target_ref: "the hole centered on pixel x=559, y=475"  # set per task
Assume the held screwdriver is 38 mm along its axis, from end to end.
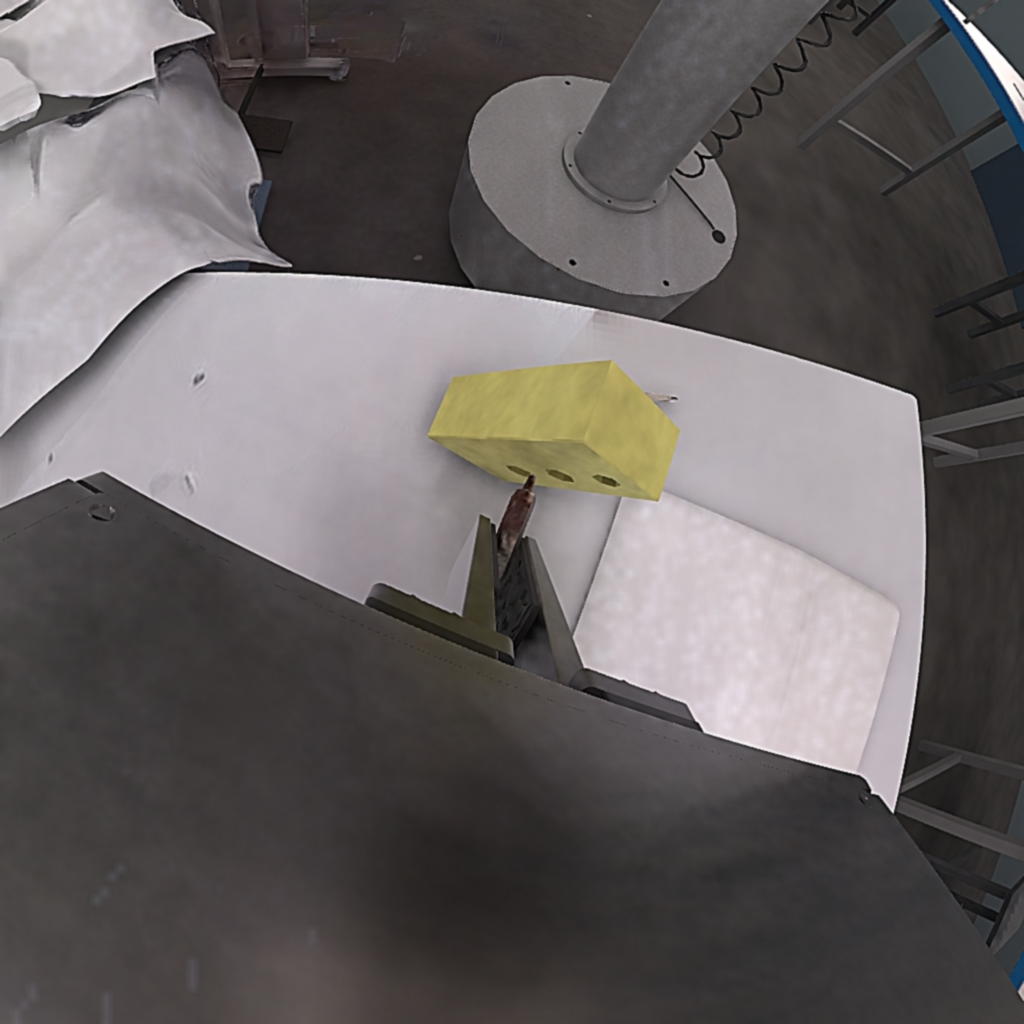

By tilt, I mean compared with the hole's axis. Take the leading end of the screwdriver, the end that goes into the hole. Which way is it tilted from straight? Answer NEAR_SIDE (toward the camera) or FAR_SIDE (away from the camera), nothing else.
FAR_SIDE

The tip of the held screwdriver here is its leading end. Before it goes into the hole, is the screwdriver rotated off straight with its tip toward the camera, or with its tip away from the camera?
It's rotated with its tip away from the camera.

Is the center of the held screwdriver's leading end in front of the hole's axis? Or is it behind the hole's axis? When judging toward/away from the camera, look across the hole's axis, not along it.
In front
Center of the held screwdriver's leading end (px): (533, 475)
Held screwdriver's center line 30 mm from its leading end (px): (500, 556)
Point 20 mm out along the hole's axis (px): (539, 529)
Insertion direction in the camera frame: [0.35, -0.92, 0.15]
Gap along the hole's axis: 4.4 mm
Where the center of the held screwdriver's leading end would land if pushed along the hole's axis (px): (537, 463)
